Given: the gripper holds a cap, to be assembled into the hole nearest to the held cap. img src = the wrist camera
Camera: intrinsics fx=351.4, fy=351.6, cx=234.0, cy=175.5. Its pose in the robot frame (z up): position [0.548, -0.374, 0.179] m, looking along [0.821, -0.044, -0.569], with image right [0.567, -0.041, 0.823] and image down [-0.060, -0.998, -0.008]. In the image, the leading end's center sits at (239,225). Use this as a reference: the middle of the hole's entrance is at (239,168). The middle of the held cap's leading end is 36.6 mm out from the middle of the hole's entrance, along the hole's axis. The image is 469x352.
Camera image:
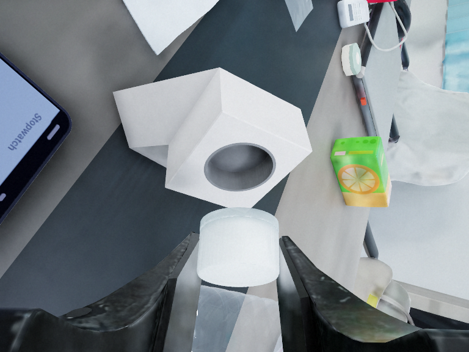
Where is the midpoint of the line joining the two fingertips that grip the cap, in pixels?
(238,232)
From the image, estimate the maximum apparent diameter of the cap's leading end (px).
78
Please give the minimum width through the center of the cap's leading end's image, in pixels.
33
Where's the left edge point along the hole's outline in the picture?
(206,171)
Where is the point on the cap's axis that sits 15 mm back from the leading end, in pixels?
(238,261)
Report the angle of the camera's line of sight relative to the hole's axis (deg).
48.4
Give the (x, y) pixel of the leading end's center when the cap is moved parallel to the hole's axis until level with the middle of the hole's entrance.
(234,159)
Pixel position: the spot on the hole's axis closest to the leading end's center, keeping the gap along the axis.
(245,233)
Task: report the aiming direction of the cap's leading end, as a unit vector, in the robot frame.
[0.50, 0.82, -0.27]
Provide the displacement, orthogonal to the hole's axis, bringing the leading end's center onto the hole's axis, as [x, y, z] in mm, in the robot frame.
[5.6, -4.6, -0.6]
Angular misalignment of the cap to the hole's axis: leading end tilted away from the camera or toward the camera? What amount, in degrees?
8.0° toward
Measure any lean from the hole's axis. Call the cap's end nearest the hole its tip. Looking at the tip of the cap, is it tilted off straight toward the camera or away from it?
Toward
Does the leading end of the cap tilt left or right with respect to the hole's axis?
right
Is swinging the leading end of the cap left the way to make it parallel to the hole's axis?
yes
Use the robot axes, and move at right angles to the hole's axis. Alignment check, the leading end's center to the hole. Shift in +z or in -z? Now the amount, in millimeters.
1 mm -z
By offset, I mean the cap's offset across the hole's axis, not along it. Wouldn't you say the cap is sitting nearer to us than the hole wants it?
Yes
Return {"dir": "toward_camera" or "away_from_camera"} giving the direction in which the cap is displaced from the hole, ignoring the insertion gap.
{"dir": "toward_camera"}
